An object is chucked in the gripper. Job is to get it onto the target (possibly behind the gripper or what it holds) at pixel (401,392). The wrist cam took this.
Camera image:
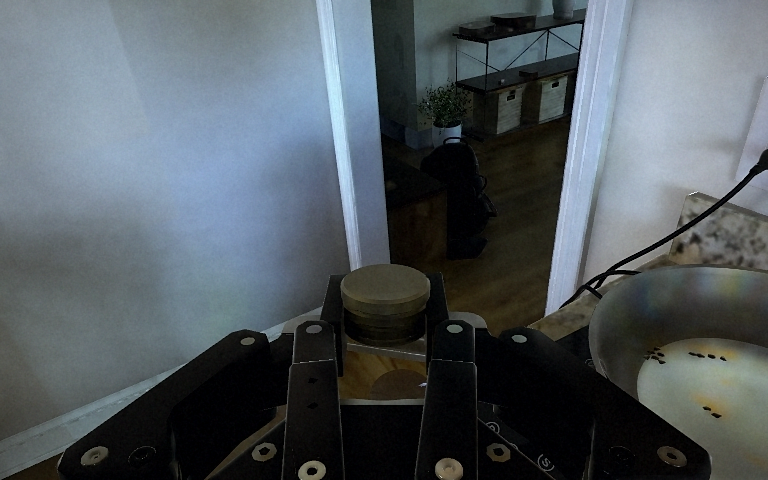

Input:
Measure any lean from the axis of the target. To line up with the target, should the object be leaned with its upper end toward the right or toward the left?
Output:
Its upper end should be leaned toward the left.

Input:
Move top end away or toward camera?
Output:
toward

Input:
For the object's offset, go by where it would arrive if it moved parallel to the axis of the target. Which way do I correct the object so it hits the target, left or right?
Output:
right

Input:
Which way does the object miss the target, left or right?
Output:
left

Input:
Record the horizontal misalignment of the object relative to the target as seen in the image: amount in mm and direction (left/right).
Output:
4 mm left
